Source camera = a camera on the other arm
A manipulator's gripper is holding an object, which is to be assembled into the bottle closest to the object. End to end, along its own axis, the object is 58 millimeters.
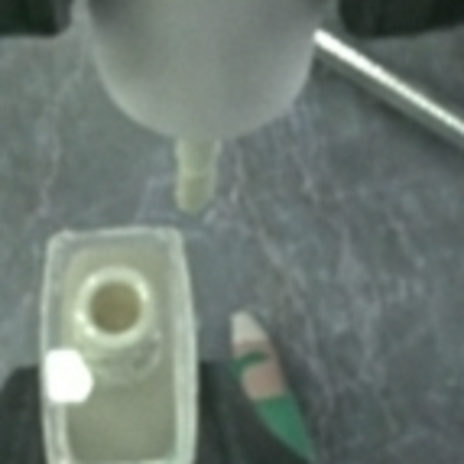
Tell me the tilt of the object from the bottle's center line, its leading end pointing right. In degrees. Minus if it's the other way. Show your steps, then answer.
Leading end at x=195, y=203
30 mm back along its center line: x=203, y=22
If it were straight, that would be at x=215, y=23
The difference has a component of 11.9 px left
At about 14.5 px/mm, that's 11.9 / 14.5 = 0.8 mm
Its rear end leans asin(0.8 / 30) = 2° that way, so its leading end points right
Answer: +2
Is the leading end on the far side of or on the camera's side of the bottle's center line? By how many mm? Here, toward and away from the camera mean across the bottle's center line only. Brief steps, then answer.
Leading end at x=195, y=203, bottle at x=116, y=307
Gap along the axis ≈ 26.8 mm
Pushed straight in, it lands at x=185, y=291
Its miss has a component of 16.3 px away from the camera
Scale that way ≈ 7.59 px/mm
Offset = 16.3 / 7.59 = 2.1 mm
Answer: Far side, 2.1 mm
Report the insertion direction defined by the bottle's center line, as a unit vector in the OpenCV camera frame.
[-0.01, 0.39, 0.92]
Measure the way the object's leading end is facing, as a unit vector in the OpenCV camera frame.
[0.02, 0.39, 0.92]
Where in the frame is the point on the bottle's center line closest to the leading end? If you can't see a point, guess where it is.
x=107, y=222
